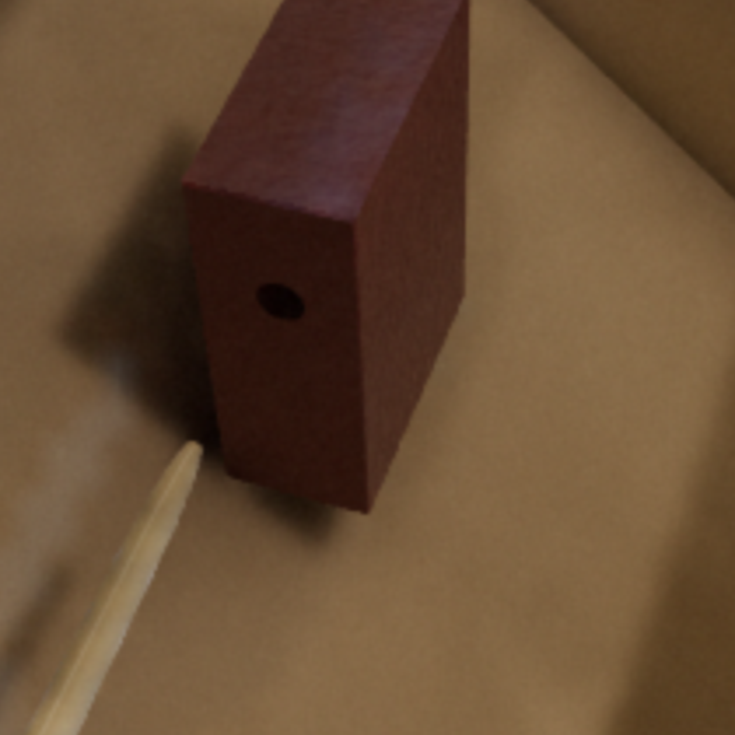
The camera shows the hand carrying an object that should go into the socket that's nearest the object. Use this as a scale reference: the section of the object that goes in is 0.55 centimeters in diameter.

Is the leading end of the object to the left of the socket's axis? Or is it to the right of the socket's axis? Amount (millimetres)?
Left, 1.7 mm
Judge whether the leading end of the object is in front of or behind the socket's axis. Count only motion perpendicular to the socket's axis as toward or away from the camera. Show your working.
Leading end at (195, 445), socket at (280, 302)
Gap along the axis ≈ 32.4 mm
Pushed straight in, it lands at (277, 283)
Its miss has a component of 15.6 px toward the viewer
Scale that way ≈ 4.07 px/mm
Offset = 15.6 / 4.07 = 3.8 mm
Answer: In front
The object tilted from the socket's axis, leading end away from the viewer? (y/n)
Yes
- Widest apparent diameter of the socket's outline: 52 px
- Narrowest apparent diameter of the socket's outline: 32 px
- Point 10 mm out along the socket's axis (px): (256, 350)
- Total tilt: 16 deg
